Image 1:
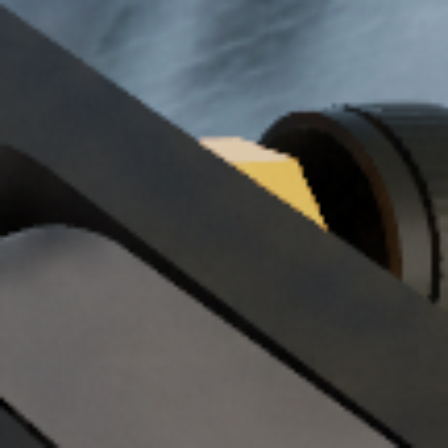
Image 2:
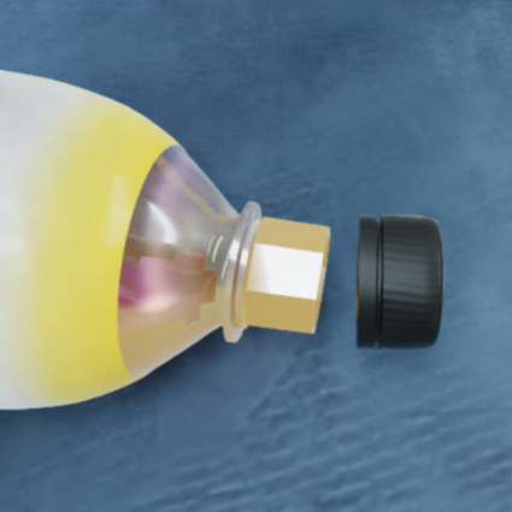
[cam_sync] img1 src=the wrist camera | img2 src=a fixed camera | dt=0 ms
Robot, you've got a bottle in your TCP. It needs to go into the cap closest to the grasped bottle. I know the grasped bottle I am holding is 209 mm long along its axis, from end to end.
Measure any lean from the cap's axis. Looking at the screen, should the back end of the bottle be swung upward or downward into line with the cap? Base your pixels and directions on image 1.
downward
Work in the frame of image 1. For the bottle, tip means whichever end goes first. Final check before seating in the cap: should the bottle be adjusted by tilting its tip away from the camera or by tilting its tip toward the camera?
It should be adjusted by tilting its tip 7° toward the camera.
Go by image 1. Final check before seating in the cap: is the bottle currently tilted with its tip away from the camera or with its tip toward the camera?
It is tilted with its tip 7° away from the camera.
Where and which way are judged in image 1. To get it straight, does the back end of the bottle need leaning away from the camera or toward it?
Away from the camera
